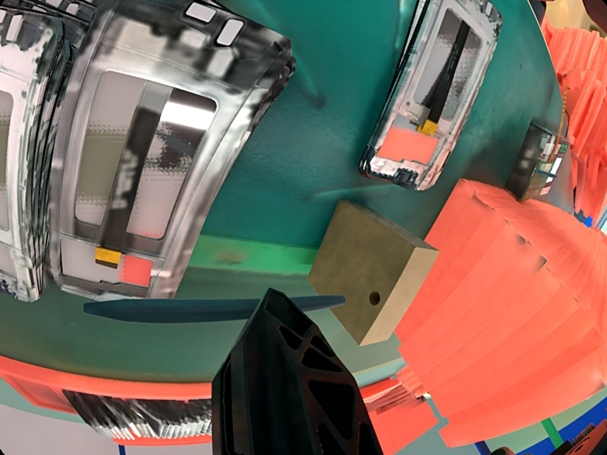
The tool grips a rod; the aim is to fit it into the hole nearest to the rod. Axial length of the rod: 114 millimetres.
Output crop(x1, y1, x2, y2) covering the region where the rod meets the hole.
crop(270, 250, 410, 390)
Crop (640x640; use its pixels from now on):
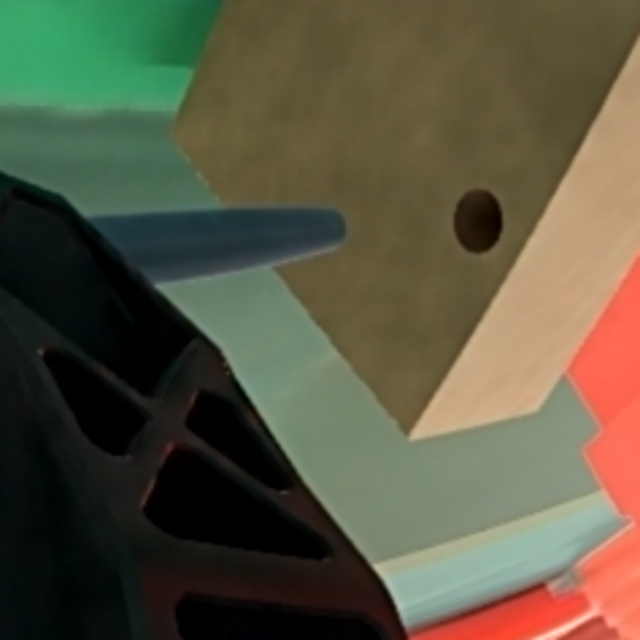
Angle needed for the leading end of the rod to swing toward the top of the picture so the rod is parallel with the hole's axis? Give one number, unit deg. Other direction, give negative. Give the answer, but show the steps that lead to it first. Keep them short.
Leading end at (331, 228)
30 mm back along its center line: (174, 247)
If it were straight, that would be at (102, 232)
The difference has a component of 14.9 px toward the bottom of the picture
At about 10.37 px/mm, that's 14.9 / 10.37 = 1.4 mm
Its rear end leans asin(1.4 / 30) = 3° that way, so its leading end points toward the top of the picture
So: -3
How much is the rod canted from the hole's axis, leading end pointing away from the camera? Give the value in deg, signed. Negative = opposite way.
20
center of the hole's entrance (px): (477, 221)
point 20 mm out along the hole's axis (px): (364, 226)
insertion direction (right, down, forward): [0.84, 0.15, 0.53]
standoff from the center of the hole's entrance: 25.0 mm
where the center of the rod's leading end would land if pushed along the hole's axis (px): (476, 221)
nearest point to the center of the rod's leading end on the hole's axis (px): (332, 228)
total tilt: 20°
